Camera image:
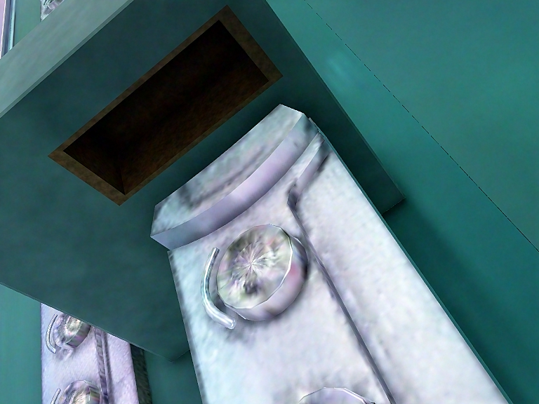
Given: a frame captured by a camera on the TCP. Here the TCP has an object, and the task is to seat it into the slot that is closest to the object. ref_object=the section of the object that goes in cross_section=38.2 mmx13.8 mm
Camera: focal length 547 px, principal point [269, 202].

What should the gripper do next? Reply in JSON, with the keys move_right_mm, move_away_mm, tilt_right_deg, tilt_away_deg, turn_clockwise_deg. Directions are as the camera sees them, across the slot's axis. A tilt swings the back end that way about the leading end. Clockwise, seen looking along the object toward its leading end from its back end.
{"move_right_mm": -8.8, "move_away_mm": -8.0, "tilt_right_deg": 0, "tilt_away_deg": 2, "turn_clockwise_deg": 1}

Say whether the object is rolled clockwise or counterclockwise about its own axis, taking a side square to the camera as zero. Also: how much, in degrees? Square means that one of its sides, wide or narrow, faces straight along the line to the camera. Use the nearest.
19° counterclockwise

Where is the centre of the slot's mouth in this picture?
[168, 115]

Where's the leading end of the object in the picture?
[236, 174]

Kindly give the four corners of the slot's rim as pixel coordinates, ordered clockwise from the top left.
[62, 150], [218, 19], [269, 80], [125, 195]

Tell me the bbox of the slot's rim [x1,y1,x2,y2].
[62, 19, 269, 195]

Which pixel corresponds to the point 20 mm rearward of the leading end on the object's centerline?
[264, 239]

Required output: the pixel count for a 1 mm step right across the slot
4.6

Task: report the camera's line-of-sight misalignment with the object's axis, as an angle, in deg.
39

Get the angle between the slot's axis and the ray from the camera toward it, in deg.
33

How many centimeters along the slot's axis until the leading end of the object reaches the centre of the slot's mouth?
1.73 cm

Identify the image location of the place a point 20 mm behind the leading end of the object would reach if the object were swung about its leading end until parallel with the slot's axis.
[265, 241]

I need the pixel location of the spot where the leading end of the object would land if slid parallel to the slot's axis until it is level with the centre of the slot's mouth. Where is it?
[216, 129]
